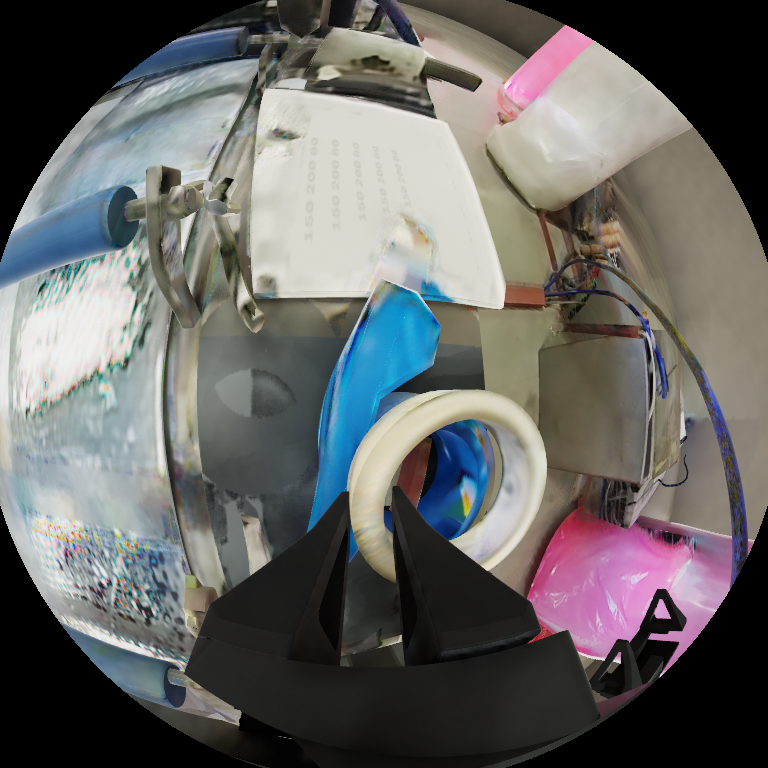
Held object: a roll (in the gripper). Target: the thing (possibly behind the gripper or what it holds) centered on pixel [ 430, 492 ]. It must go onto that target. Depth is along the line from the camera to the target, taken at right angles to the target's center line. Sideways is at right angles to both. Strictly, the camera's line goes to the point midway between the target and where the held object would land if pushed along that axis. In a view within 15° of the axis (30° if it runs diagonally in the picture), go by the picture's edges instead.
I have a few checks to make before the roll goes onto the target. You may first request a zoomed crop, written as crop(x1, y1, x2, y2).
crop(240, 300, 600, 660)
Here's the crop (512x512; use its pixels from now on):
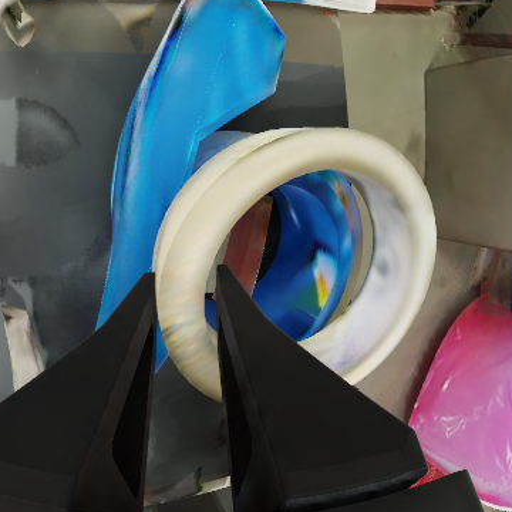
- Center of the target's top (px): x=271, y=273
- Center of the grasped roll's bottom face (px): x=291, y=262
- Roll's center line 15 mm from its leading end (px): x=312, y=276
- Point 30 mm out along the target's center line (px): x=311, y=297
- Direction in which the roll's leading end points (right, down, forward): [-0.26, 0.01, 0.96]
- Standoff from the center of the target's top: 16.4 mm
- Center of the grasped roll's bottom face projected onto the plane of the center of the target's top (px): x=270, y=251
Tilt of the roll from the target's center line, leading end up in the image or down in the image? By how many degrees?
4° up
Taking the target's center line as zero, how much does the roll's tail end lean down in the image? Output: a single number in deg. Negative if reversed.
4
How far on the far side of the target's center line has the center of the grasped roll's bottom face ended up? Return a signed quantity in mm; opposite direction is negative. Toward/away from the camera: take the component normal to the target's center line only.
-5.6
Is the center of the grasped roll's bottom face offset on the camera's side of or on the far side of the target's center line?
Camera's side
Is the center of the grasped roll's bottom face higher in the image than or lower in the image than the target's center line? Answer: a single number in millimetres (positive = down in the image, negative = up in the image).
-7.5
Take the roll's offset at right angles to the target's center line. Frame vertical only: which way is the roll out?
Toward the top
